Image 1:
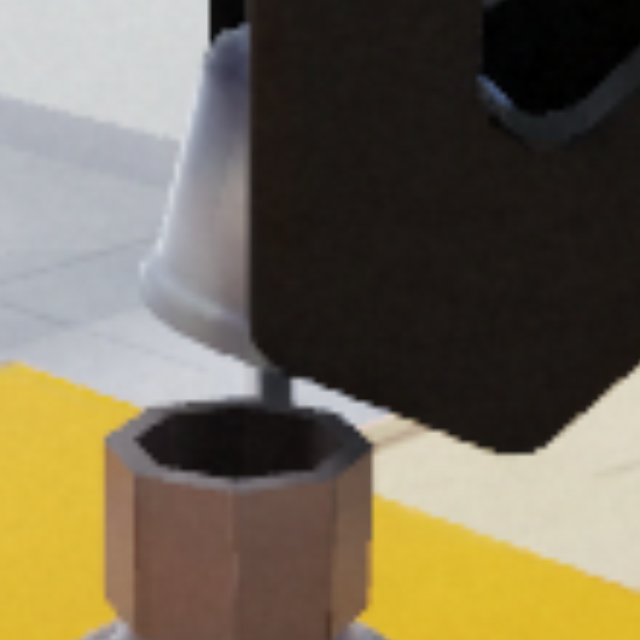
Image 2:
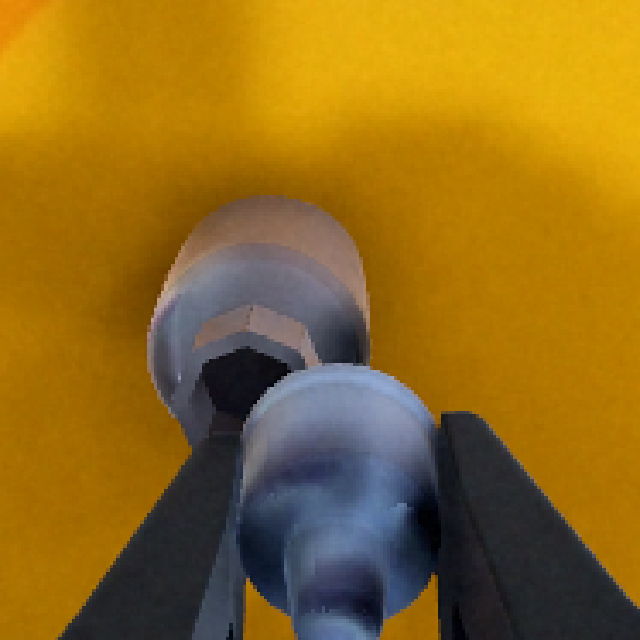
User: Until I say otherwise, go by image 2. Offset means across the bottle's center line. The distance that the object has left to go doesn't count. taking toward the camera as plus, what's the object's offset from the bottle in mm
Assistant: -2 mm
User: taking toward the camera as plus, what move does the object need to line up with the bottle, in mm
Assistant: +2 mm
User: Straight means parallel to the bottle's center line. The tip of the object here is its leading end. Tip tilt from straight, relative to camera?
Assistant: 12° toward the camera.
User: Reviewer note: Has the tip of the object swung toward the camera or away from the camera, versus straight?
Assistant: The tip has swung 12° toward the camera.
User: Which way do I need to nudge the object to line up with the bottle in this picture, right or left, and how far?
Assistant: Left, 8 mm
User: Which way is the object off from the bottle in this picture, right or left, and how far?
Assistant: Right, 8 mm
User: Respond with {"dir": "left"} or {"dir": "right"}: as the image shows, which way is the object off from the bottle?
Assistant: {"dir": "right"}
